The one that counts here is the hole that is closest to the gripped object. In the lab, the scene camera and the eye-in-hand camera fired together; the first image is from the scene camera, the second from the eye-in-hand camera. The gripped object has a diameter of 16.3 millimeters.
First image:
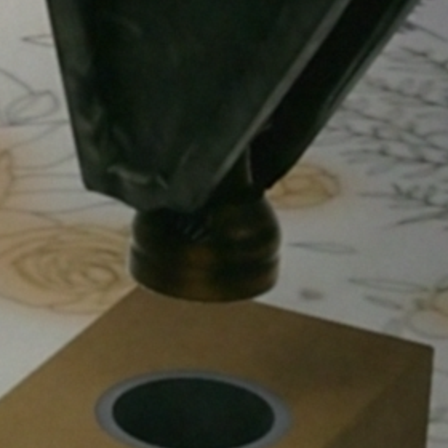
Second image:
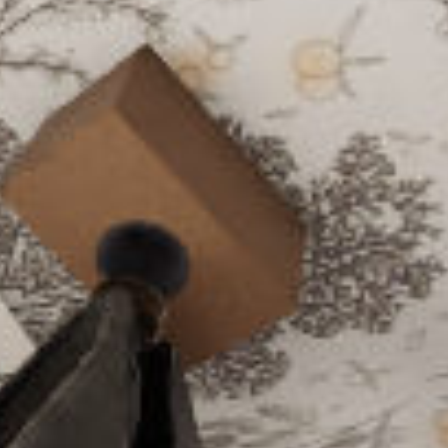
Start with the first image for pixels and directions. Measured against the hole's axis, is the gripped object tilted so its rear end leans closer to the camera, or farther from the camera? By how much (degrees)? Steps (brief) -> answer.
If it were straight, the gripped object would be seen about 64° from end-on
It's seen about 68° from end-on
Its rear end leans 68 - 64 = 4° farther from the camera, so its leading end points closer to the camera
Final answer: 4° farther
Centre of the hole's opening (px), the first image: [193, 414]
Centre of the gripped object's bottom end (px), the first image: [202, 275]
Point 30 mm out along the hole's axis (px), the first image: [207, 160]
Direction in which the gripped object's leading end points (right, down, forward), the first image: [-0.03, 0.90, 0.42]
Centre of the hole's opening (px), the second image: [142, 262]
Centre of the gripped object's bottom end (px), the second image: [126, 307]
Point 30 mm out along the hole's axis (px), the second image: [111, 345]
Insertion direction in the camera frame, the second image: [0.25, -0.33, 0.91]
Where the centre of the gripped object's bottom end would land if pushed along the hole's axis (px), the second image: [142, 263]
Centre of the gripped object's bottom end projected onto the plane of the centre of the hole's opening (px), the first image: [194, 414]
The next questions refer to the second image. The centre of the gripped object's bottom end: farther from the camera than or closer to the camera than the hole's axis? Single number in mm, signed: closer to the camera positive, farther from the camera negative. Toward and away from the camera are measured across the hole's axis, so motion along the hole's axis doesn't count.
-0.2
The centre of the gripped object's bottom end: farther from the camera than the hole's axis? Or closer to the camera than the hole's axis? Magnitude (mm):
0.2 mm farther
